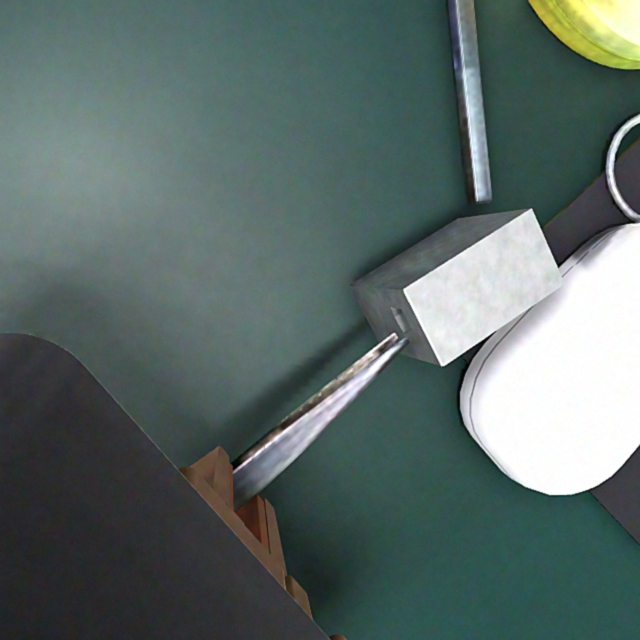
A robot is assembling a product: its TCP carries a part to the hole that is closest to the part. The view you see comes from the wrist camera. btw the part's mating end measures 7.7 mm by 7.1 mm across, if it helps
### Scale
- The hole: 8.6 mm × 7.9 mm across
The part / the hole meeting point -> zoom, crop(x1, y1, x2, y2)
crop(300, 280, 460, 440)
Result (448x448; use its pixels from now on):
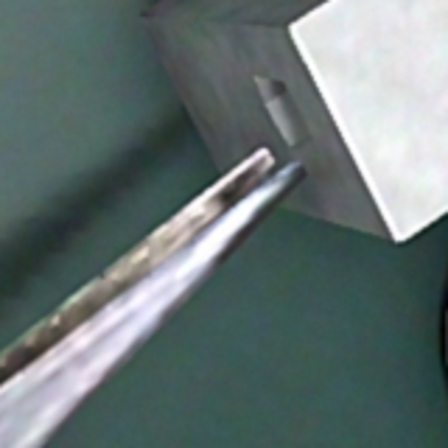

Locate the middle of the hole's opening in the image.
(285, 114)

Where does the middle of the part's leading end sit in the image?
(285, 161)

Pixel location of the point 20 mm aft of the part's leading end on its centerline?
(143, 287)

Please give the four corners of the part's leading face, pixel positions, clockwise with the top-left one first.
(262, 146), (300, 162), (308, 175), (269, 159)

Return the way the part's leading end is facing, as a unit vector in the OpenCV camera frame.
[0.74, -0.63, 0.24]

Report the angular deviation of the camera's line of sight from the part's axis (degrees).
72

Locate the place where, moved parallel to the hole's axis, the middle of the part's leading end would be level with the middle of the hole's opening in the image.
(299, 151)

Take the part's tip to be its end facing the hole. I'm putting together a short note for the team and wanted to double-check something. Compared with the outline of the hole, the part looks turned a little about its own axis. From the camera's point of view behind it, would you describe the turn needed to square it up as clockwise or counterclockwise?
Counterclockwise

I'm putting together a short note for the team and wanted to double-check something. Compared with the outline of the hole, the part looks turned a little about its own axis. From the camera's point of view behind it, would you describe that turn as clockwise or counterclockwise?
Clockwise

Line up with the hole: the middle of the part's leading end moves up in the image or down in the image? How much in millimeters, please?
3.9 mm up

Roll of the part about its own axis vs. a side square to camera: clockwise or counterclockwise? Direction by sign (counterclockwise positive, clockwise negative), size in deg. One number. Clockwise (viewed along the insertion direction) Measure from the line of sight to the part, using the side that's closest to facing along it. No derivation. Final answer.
-33

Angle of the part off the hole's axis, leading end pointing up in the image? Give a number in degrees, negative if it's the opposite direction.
8

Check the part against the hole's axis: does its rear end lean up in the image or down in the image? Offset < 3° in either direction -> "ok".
down

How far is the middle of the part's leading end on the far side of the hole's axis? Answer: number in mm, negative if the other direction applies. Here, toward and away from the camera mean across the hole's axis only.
2.7
